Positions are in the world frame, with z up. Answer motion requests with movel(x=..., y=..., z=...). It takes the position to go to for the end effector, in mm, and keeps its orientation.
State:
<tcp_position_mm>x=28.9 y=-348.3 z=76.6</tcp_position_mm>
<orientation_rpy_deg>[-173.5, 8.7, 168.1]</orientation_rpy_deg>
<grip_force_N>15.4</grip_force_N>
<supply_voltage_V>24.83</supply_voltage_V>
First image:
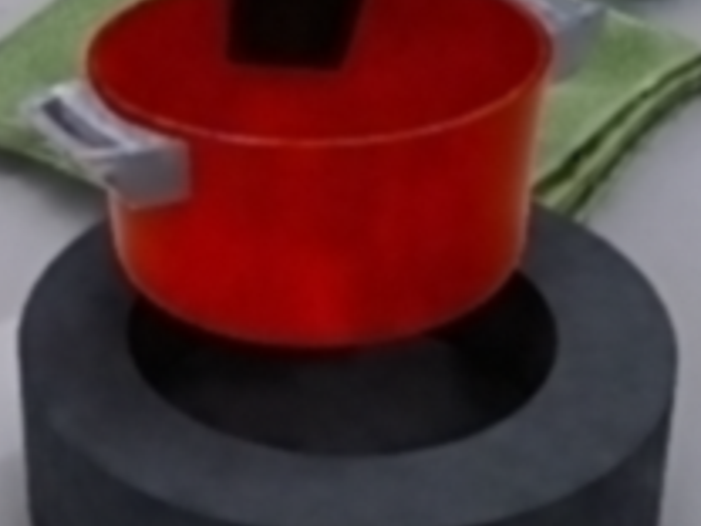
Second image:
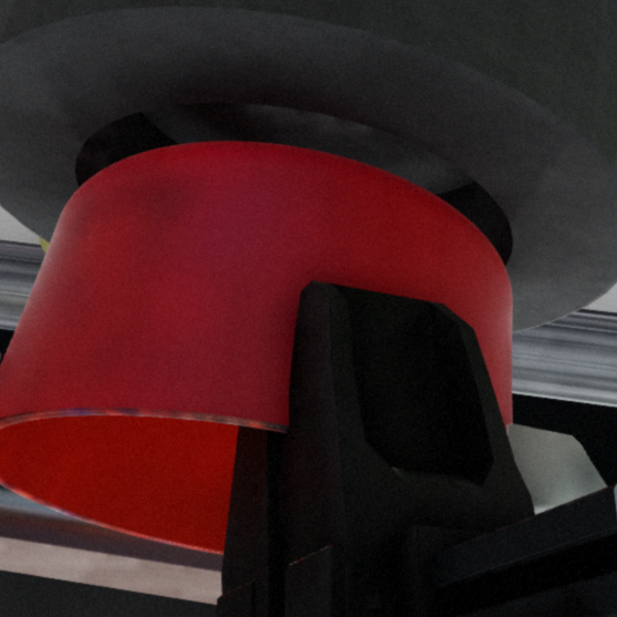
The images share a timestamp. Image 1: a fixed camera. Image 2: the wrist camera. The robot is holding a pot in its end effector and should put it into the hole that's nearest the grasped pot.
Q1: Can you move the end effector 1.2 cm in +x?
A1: movel(x=40.9, y=-348.3, z=76.6)
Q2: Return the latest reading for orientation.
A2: [-173.5, 8.7, 168.1]
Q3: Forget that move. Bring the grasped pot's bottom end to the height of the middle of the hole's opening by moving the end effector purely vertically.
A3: movel(x=28.9, y=-348.3, z=65.7)
